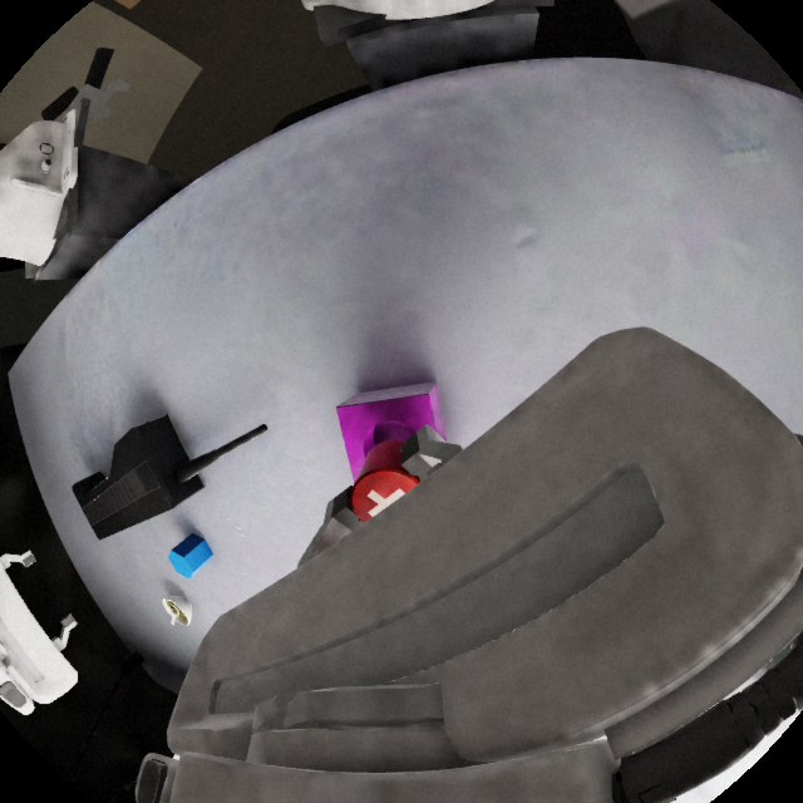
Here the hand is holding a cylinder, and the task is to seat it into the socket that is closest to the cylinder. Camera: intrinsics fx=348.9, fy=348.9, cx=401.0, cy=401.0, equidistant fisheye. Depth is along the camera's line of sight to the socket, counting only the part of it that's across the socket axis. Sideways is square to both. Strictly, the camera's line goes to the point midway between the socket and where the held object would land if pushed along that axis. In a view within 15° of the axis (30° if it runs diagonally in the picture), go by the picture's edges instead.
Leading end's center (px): (396, 469)
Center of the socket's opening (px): (392, 450)
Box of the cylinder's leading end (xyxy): [364, 439, 428, 497]
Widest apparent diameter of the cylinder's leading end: 65 px
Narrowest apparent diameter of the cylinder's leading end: 57 px
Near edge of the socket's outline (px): (407, 425)
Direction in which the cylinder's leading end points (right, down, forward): [0.09, -0.26, 0.96]
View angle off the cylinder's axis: 27°
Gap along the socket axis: 13.1 mm
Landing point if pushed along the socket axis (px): (401, 458)
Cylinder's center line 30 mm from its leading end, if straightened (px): (379, 499)
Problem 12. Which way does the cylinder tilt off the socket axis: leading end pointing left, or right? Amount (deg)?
Left, 7°
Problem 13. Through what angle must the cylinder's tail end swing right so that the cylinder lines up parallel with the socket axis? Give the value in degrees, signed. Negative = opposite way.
-7
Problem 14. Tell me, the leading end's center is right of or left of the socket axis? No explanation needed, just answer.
Right
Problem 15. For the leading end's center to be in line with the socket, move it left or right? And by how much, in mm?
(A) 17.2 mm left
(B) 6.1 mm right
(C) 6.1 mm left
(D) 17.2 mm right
C
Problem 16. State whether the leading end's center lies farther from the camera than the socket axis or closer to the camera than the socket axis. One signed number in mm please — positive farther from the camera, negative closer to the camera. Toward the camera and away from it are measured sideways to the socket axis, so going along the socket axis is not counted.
1.6
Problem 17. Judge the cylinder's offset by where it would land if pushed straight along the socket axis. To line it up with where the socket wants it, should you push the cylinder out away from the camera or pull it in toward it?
Pull in
